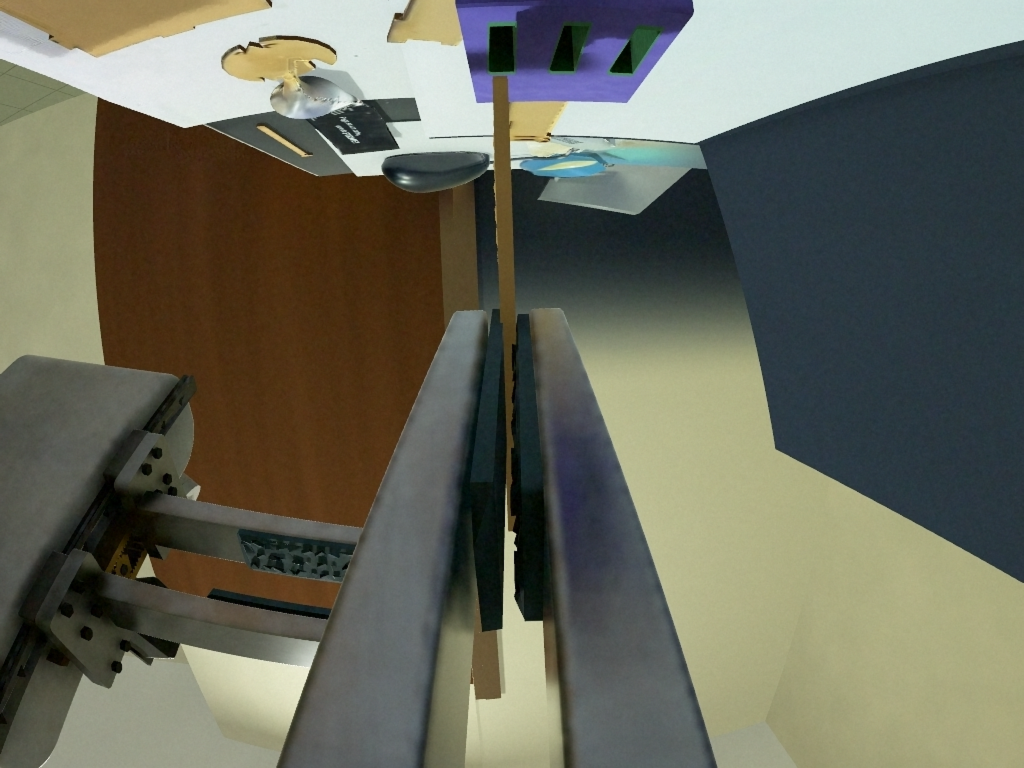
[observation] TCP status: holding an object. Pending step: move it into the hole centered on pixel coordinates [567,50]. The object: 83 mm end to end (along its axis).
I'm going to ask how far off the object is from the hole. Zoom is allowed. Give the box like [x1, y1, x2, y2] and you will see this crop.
[240, 0, 800, 560]
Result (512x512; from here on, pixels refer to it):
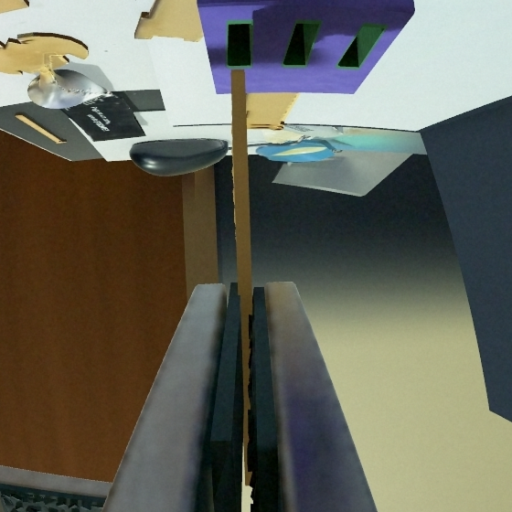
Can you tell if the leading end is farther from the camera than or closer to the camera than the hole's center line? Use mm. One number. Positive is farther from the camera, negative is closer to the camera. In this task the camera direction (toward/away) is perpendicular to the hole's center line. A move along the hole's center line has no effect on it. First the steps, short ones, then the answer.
Leading end at (237, 77), hole at (299, 46)
Gap along the axis ≈ 8.8 mm
Pushed straight in, it lands at (236, 39)
Its miss has a component of 8.8 px closer to the camera
Scale that way ≈ 1.84 px/mm
Offset = 8.8 / 1.84 = 4.8 mm
=> -4.8
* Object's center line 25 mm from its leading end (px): (241, 197)
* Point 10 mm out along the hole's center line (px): (301, 88)
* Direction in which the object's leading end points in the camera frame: [-0.03, -0.97, -0.22]
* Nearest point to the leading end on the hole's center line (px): (301, 83)
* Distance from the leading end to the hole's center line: 13.7 mm
